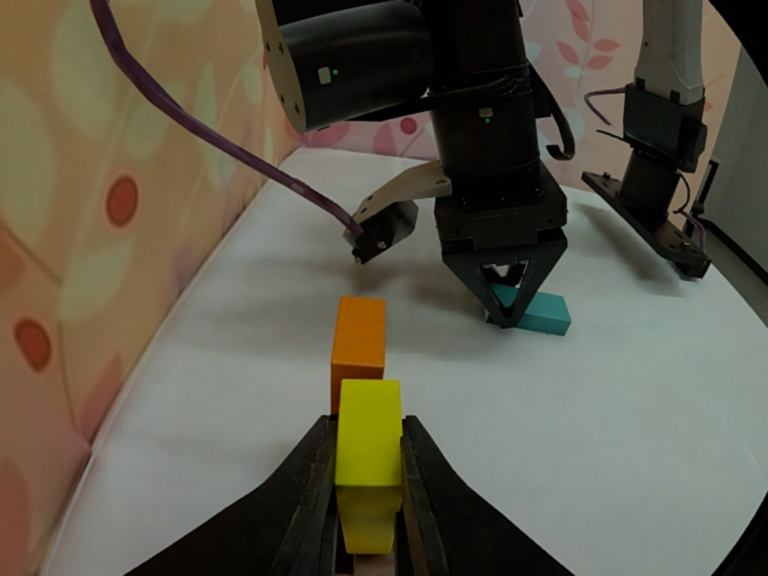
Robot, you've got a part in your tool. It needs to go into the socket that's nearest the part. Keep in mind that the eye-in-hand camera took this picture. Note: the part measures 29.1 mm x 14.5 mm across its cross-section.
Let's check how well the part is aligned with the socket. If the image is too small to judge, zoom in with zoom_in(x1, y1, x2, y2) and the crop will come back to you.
zoom_in(250, 366, 460, 576)
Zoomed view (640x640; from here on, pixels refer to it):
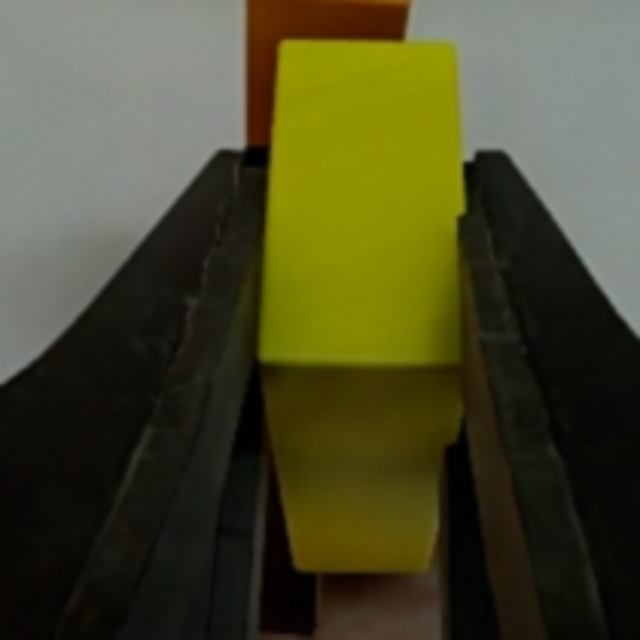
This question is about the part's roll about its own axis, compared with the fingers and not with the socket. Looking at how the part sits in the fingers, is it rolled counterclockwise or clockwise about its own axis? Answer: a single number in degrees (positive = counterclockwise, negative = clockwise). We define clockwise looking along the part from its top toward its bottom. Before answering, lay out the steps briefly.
Across its bottom, its midline runs from (298, 454) to (425, 456)
Square in the fingers, that would run from (298, 453) to (425, 457)
So it's rolled about 1° counterclockwise
Answer: 1
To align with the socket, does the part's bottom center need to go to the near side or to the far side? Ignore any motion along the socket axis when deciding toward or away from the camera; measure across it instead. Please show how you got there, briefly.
Bottom at (361, 456), socket at (255, 509)
Gap along the axis ≈ 3.2 mm
Pushed straight in, it lands at (359, 464)
Its miss has a component of 55.9 px to the far side
Scale that way ≈ 7.82 px/mm
Offset = 55.9 / 7.82 = 7.1 mm
Answer: Near side
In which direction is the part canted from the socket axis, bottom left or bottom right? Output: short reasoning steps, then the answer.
Bottom at (361, 456)
50 mm back along its center line: (365, 248)
If it were straight, that would be at (405, 256)
The difference has a component of 40.8 px left
At about 12.63 px/mm, that's 40.8 / 12.63 = 3.2 mm
Its top leans asin(3.2 / 50) = 4° that way, so its bottom points right
Answer: Right
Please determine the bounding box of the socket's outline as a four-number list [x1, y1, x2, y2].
[174, 387, 330, 636]
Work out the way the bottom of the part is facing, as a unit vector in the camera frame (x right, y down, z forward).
[-0.04, 0.81, 0.59]
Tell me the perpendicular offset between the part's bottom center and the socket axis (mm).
13.4
